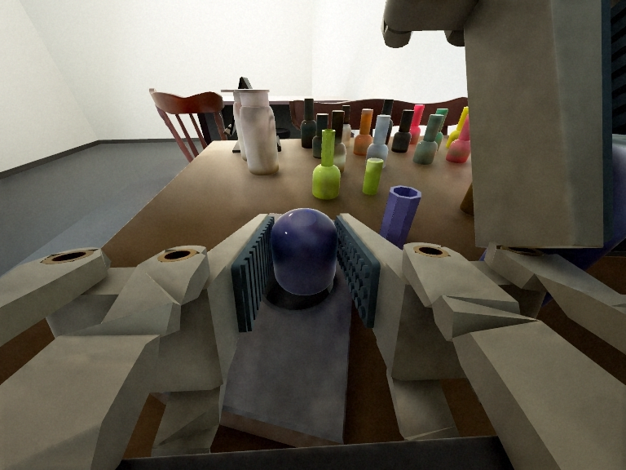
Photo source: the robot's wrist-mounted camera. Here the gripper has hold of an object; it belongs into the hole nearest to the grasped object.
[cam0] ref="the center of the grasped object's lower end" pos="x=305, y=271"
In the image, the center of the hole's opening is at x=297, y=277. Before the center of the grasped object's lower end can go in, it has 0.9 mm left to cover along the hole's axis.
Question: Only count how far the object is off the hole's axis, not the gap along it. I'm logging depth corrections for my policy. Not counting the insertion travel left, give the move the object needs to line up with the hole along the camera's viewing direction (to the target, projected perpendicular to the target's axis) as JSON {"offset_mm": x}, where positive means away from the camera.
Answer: {"offset_mm": -3.3}
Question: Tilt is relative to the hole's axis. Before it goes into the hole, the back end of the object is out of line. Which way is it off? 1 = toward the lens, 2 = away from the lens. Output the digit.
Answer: 1
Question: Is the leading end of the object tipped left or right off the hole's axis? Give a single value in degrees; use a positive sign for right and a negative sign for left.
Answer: 0
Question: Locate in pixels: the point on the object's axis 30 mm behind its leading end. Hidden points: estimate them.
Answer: x=303, y=223
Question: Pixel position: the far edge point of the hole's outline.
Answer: x=296, y=253
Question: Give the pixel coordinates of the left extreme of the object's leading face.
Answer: x=275, y=272
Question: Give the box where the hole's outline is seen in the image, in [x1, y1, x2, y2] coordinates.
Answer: [260, 253, 333, 310]
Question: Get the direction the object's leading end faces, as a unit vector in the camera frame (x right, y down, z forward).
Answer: [-0.01, 0.76, 0.65]
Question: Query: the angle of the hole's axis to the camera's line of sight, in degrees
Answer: 42°
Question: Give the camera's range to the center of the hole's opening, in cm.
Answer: 10.3 cm
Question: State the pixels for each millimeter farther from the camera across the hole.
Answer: 1.6
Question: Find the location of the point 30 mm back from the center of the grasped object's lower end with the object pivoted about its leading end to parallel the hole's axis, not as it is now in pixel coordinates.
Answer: x=304, y=220
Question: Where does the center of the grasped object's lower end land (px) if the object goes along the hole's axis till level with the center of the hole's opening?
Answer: x=305, y=272
